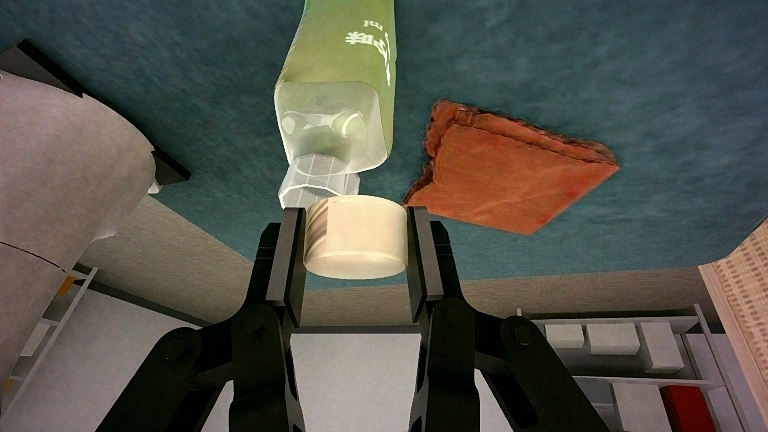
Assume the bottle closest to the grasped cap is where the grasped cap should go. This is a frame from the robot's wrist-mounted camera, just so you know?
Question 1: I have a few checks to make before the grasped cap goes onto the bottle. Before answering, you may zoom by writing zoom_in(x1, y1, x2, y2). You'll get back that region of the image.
zoom_in(220, 30, 530, 340)
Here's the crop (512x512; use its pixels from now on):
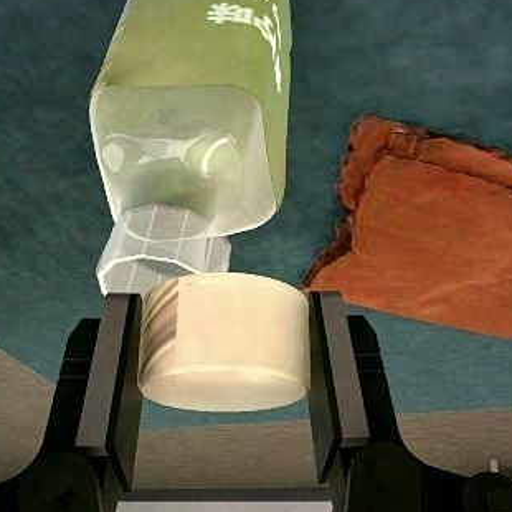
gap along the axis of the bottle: 10.1 mm
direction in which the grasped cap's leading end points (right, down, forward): [-0.01, -0.92, 0.40]
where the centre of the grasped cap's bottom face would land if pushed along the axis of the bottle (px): (232, 274)
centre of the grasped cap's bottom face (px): (226, 309)
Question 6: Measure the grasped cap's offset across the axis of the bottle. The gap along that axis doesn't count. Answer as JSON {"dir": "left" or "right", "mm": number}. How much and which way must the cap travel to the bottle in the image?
{"dir": "left", "mm": 16.4}
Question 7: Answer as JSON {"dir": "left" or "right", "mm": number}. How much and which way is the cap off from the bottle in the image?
{"dir": "right", "mm": 16.4}
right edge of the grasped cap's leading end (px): (306, 315)
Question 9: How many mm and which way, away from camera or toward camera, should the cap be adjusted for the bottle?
15.2 mm away from the camera.
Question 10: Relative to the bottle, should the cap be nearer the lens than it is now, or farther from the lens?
Farther
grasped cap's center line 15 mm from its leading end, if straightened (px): (216, 367)
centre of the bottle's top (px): (161, 293)
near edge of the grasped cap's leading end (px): (241, 273)
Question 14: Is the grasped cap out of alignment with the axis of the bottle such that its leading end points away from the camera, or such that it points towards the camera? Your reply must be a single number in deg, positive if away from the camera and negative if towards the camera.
-8
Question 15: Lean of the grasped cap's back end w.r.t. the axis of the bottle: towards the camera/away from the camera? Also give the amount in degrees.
8° away
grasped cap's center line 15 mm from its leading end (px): (225, 371)
